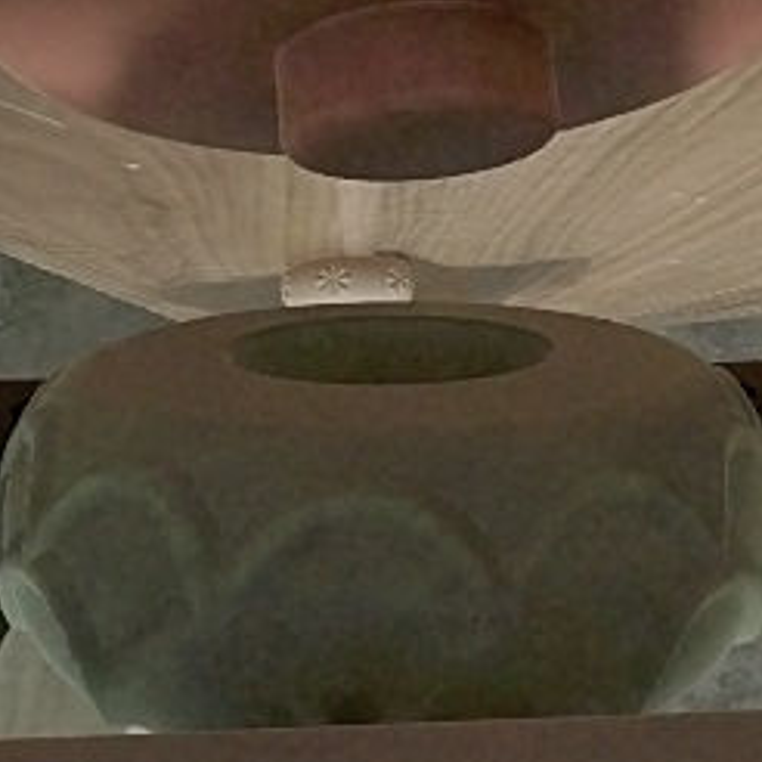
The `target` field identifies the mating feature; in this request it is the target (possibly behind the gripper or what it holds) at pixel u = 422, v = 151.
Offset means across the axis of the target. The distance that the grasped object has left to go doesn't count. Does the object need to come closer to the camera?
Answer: Yes.
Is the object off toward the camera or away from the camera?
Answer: away from the camera
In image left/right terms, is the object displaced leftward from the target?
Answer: Yes
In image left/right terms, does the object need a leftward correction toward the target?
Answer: No
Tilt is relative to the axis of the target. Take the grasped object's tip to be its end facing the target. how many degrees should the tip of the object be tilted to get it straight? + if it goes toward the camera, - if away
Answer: -13°
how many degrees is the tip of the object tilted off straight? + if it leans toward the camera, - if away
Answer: +13°
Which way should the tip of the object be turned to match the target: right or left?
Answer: Left
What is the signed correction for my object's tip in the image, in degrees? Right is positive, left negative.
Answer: -4°
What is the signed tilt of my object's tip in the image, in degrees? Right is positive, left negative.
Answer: 4°
